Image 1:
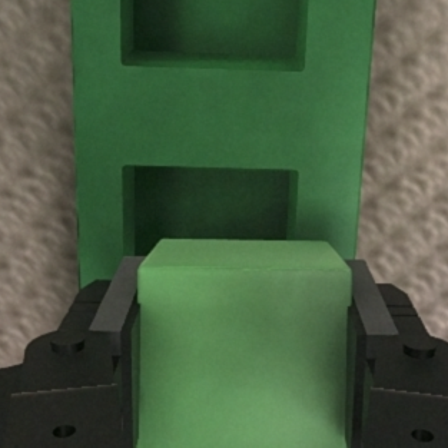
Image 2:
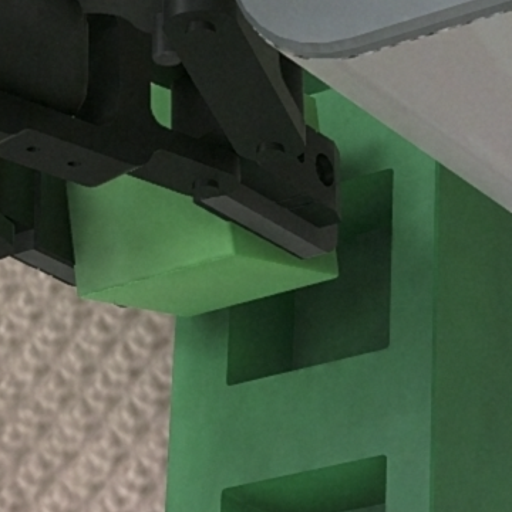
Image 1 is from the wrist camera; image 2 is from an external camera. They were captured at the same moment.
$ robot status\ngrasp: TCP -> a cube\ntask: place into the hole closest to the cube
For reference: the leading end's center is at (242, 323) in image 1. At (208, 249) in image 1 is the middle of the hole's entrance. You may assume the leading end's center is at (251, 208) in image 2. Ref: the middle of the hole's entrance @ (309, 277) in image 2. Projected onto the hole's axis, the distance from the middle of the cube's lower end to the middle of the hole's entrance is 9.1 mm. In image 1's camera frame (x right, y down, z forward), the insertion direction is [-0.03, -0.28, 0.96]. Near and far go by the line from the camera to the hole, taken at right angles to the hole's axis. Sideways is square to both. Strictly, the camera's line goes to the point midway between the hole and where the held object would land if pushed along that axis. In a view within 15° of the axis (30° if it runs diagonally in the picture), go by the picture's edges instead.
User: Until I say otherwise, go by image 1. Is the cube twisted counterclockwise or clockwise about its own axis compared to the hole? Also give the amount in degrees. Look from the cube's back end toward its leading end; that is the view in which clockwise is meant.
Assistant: 0.8° counterclockwise
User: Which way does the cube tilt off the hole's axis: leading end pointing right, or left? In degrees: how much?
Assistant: 0.9° right
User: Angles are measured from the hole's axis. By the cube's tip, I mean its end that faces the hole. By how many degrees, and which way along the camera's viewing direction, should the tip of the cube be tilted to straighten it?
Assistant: 15.0° toward the camera
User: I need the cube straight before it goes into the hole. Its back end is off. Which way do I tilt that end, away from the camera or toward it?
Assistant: Away from the camera.
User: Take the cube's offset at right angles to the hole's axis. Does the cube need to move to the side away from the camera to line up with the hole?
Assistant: No
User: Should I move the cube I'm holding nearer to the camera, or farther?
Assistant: I should move it nearer.
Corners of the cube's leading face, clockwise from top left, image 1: (159, 238), (328, 240), (325, 407), (157, 405)
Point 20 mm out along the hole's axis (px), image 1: (206, 289)
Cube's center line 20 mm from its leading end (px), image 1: (243, 348)
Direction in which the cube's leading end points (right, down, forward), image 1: [-0.02, -0.03, 1.00]
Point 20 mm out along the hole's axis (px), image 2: (248, 239)
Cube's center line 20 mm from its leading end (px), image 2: (191, 194)
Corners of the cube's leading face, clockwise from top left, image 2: (165, 142), (316, 95), (341, 277), (186, 318)
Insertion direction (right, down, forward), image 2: [0.63, 0.36, 0.69]
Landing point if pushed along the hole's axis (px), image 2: (278, 225)
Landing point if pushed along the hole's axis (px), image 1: (242, 303)
